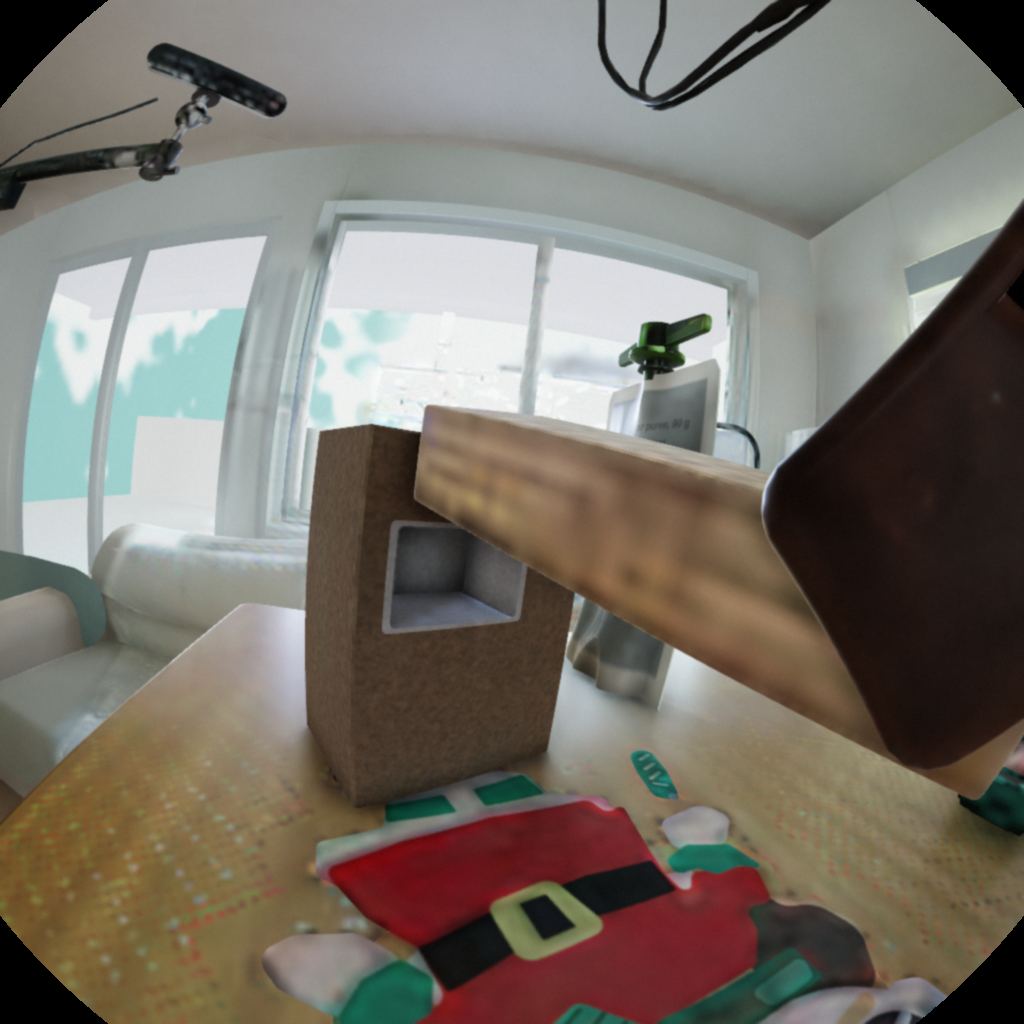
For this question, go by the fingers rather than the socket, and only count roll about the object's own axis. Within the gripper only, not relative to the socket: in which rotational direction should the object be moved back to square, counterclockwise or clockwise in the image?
Clockwise
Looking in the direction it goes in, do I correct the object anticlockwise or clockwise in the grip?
clockwise
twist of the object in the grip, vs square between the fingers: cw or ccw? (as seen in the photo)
ccw
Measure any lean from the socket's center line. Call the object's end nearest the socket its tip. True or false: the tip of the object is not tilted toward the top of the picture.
False
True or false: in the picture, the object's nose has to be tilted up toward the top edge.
False
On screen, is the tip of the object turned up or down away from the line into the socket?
up
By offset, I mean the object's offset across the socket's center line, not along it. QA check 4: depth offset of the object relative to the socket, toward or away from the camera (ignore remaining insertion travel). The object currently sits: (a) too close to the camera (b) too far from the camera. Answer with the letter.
a
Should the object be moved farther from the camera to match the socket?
Yes
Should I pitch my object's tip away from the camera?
Yes.
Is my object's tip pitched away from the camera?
No.
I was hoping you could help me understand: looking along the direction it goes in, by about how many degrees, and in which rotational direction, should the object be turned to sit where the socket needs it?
6.4° clockwise
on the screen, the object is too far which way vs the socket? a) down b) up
b
